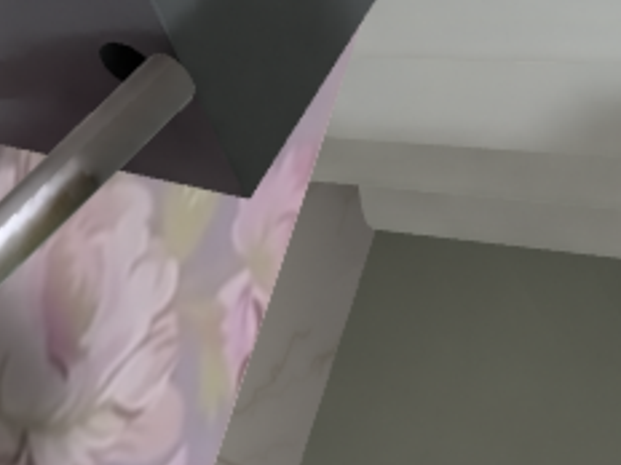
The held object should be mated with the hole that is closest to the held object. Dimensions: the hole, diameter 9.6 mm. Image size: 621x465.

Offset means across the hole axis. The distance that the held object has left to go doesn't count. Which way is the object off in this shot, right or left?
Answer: It's off to the right.
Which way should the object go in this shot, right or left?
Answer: It should go left.
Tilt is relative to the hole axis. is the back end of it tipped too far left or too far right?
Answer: left
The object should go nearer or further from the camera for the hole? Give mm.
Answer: Further, 8 mm.
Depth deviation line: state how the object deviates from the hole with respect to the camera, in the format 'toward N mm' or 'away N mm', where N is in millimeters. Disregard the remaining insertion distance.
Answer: toward 8 mm
